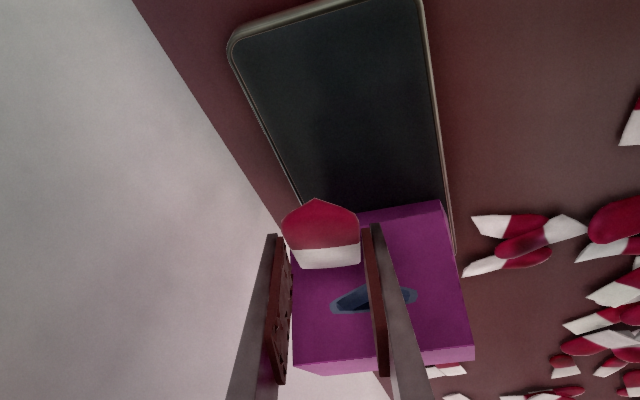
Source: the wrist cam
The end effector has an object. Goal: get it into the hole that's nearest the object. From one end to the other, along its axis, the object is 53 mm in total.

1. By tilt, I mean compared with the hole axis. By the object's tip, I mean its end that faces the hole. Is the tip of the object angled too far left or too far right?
Too far left

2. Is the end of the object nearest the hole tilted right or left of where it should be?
left

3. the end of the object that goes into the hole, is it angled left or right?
left

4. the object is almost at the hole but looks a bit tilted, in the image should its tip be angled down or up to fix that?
its tip should be angled down.

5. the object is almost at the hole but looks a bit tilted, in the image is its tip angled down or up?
its tip is angled up.

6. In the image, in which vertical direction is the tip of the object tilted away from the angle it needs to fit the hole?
Up

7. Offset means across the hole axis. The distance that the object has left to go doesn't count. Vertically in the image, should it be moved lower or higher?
Lower

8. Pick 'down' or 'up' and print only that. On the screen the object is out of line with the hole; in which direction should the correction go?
down

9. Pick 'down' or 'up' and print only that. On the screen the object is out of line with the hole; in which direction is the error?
up

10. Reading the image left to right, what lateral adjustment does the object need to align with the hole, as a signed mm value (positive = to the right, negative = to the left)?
+14.7 mm

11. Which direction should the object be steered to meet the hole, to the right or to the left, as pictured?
It should be steered to the right.

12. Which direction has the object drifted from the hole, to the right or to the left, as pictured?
It has drifted to the left.
